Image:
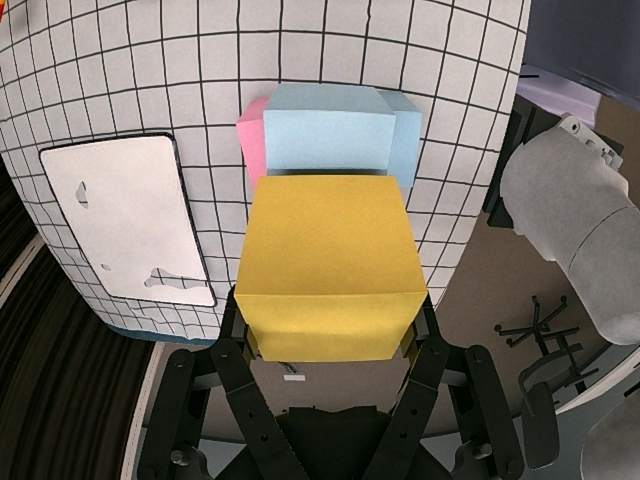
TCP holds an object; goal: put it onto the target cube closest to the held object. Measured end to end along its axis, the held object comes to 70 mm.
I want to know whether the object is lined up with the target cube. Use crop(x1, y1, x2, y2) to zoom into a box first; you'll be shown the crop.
crop(140, 20, 490, 370)
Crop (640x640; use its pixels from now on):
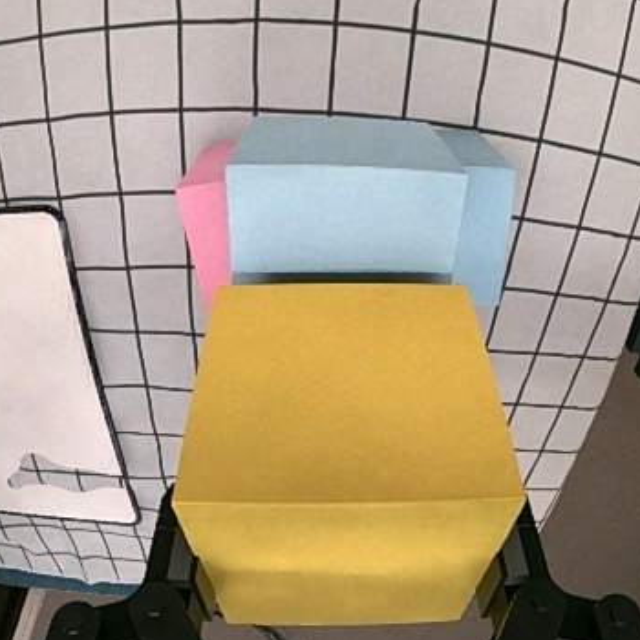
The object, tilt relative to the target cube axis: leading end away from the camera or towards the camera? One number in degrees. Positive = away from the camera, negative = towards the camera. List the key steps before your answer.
Leading end at (340, 372)
50 mm back along its center line: (344, 508)
If it were straight, that would be at (346, 494)
The difference has a component of 14.4 px away from the camera
At about 2.4 px/mm, that's 14.4 / 2.4 = 6.0 mm
Its tail end leans asin(6.0 / 50) = 7° that way, so its leading end points towards the camera
Final answer: -7
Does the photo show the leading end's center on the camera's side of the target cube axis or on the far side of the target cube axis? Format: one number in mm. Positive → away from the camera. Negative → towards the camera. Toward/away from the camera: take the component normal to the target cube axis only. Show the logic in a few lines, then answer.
Leading end at (340, 372), target cube at (343, 275)
Gap along the axis ≈ 14.0 mm
Pushed straight on, it lands at (339, 346)
Its miss has a component of 71.0 px away from the camera
Scale that way ≈ 2.61 px/mm
Offset = 71.0 / 2.61 = 27.2 mm
Final answer: 27.2
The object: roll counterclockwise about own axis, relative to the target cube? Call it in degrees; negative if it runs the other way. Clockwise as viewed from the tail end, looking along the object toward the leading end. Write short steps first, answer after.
Across its leading end, its midline runs from (231, 373) to (448, 371)
Matched to the target cube, that would run from (231, 370) to (448, 374)
So it's rolled about 2° counterclockwise
Final answer: 2
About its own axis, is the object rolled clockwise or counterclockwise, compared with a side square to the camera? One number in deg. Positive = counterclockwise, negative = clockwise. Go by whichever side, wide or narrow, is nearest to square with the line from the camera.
-2
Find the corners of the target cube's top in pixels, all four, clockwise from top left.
(223, 164), (471, 174), (437, 368), (236, 364)
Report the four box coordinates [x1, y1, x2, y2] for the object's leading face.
[216, 283, 466, 440]
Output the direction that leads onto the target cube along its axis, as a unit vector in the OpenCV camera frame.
[-0.01, -0.66, 0.75]
